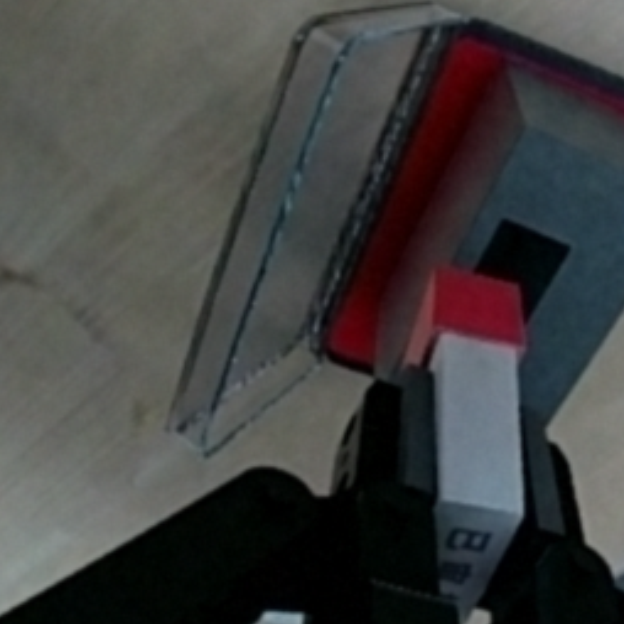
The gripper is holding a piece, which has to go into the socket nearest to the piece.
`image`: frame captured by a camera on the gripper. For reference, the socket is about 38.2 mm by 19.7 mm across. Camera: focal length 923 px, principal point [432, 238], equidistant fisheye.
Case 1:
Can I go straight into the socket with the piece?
No. Tilt the piece's tail end 2° right and 3° toward the camera, pivoting on its leading end. Turn it 9° clockwise, as seen from its tail end. Move the piece 13.0 mm right and 9.2 mm away from the camera. Then slide it straight in.
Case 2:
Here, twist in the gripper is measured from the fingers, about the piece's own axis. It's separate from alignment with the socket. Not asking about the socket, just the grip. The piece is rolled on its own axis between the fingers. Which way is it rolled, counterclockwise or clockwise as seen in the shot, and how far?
Counterclockwise, 9°
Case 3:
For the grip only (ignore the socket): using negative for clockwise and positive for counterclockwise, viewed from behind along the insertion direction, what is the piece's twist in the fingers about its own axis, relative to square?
9°
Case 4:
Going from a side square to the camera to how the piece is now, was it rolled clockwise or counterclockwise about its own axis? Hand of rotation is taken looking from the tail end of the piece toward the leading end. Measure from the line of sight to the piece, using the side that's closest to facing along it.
Clockwise
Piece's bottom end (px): [453, 342]
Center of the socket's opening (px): [503, 293]
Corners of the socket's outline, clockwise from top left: [502, 217], [572, 247], [502, 362], [436, 337]
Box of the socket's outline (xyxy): [436, 217, 572, 362]
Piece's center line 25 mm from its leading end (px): [453, 418]
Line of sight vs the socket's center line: 31°
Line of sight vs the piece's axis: 37°
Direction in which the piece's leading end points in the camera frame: [0.02, -0.50, 0.86]
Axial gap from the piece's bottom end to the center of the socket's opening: 33.9 mm
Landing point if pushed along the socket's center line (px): [448, 267]
